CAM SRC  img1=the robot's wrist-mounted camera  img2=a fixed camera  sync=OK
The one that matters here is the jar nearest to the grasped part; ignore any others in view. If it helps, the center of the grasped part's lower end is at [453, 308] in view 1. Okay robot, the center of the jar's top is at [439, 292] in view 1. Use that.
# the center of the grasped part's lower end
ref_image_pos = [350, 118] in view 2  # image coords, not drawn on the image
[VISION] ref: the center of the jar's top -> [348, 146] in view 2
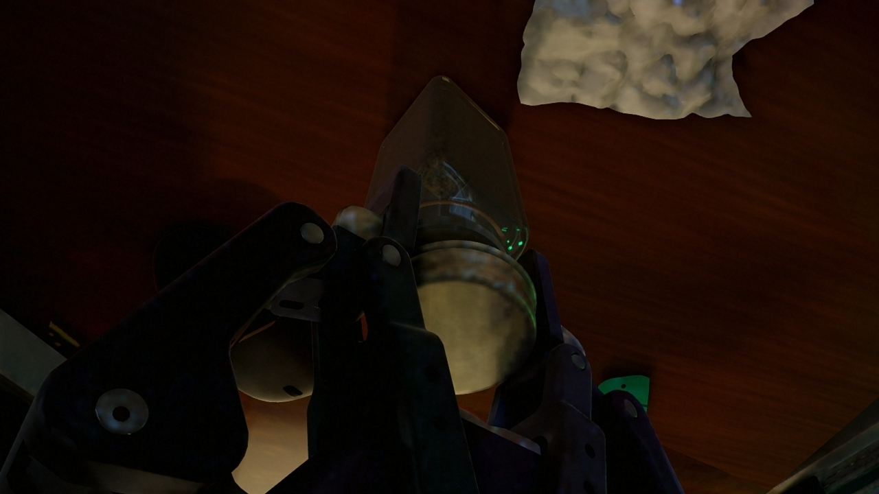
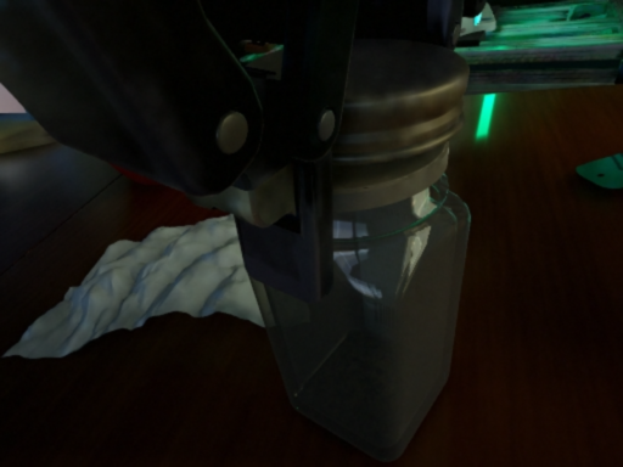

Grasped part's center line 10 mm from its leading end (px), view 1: [453, 336]
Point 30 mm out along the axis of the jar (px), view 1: [443, 375]
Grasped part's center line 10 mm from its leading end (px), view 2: [350, 72]
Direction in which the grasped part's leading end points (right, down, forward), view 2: [0.06, 0.78, 0.62]
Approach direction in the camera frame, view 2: [0.15, 0.80, 0.58]
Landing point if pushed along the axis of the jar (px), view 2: [352, 138]
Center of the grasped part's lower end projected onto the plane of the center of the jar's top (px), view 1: [452, 296]

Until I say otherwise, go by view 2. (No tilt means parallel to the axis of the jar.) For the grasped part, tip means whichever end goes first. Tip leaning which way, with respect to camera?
Away from the camera.

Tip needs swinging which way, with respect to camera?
Toward the camera.

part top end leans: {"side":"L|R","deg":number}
{"side":"R","deg":5.2}

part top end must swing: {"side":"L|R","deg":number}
{"side":"L","deg":5.2}

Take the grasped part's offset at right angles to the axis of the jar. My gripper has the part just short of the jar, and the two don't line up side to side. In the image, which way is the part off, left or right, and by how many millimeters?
Right, 1.2 mm

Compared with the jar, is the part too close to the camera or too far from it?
Too far

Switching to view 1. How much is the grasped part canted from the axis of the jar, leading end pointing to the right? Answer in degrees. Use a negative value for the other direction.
2.8
